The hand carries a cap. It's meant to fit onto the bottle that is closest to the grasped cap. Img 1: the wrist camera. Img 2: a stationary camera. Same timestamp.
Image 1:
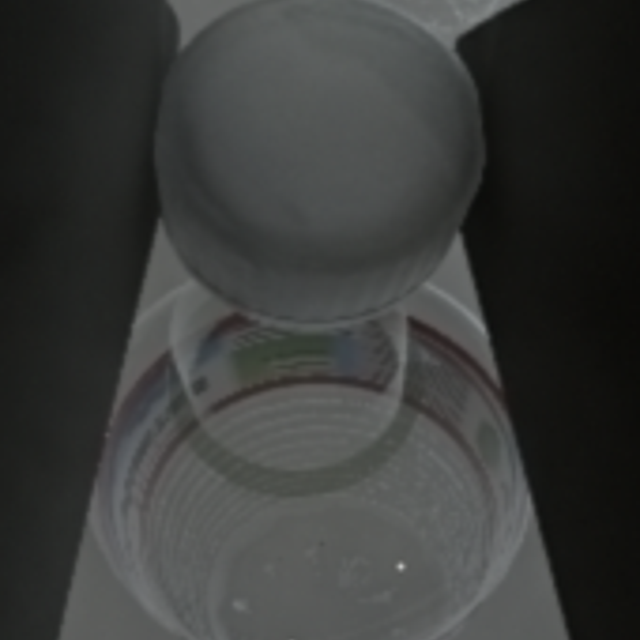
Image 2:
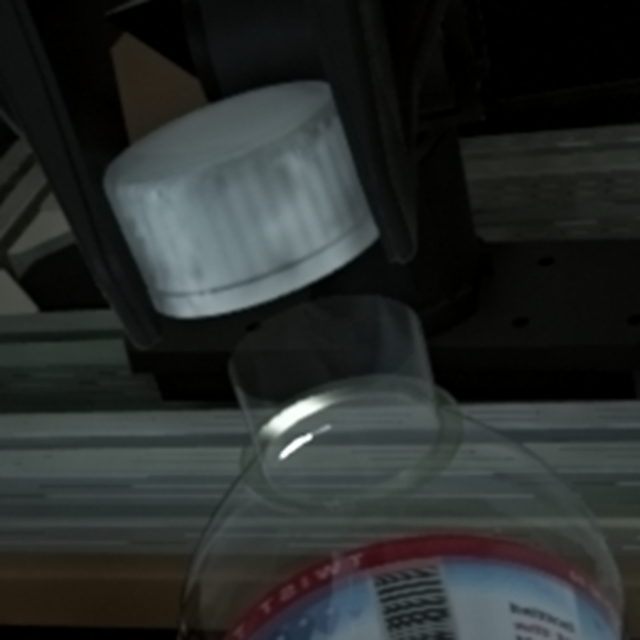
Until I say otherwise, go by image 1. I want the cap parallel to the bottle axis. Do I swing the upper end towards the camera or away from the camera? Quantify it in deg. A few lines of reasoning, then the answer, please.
If it were straight, the cap would be seen about 34° from end-on
It's seen about 26° from end-on
Its upper end leans 34 - 26 = 8° towards the camera, so its leading end points away from the camera
So: Away, 8°

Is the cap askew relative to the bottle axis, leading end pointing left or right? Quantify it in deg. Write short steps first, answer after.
Leading end at (310, 188)
10 mm back along its center line: (318, 140)
If it were straight, that would be at (305, 125)
The difference has a component of 11.2 px right
At about 11.63 px/mm, that's 11.2 / 11.63 = 1.0 mm
Its upper end leans asin(1.0 / 10) = 6° that way, so its leading end points left
So: Left, 6°

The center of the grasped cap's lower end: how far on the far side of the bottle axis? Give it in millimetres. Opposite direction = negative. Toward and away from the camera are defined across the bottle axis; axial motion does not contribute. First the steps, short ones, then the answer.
Image 1: leading end at (310, 188), bottle at (295, 375)
Image 2: leading end at (269, 255), bottle at (349, 437)
Let g be the gap along the axis, d the offset away from image 1's camera, and s the offset to the right in image 1
s ≈ 3.5 mm
In image 1 it looks 17.6 mm out along the axis: 0.39 g + 0.92 d - 0.03 s = 17.6
In image 2 it looks 21.6 mm out along the axis: 0.84 g - 0.54 d - 0.01 s = 21.6
Solving: g = 30.0 mm, d = 6.5 mm
So: +6.5
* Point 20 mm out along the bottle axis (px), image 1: (284, 299)
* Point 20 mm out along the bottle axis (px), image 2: (311, 299)
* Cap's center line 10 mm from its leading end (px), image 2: (234, 169)
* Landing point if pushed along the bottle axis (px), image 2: (331, 471)
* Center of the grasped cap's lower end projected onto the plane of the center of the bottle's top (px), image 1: (319, 324)
